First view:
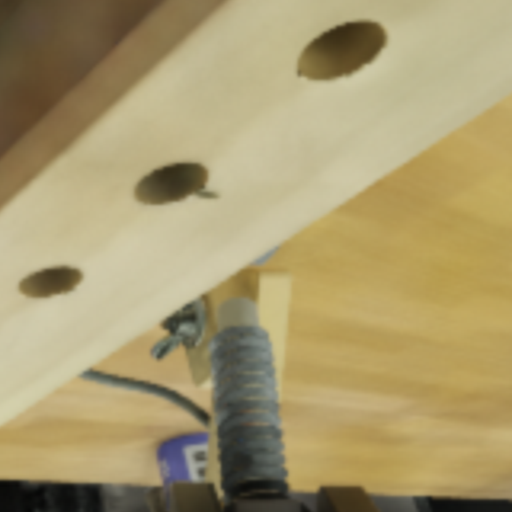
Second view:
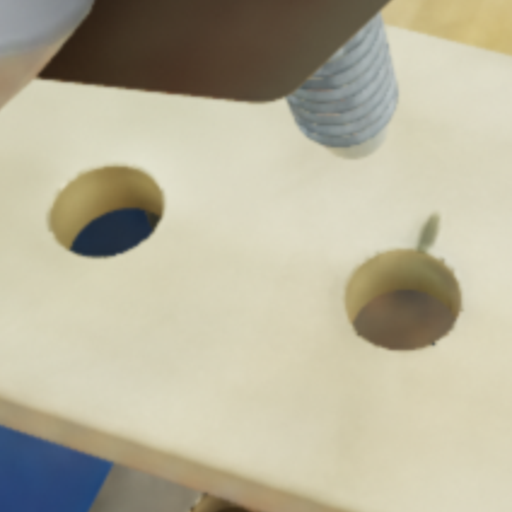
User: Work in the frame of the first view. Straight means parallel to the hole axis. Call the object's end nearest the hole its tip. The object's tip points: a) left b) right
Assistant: b
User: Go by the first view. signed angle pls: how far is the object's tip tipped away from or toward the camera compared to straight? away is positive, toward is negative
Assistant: +11°
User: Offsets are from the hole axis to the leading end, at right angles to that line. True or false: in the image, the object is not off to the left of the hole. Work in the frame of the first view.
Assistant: True
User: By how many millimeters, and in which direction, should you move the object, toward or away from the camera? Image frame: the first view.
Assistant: 1.9 mm away from the camera
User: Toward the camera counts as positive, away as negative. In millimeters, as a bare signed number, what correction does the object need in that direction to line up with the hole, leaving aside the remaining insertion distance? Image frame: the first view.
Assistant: -1.9
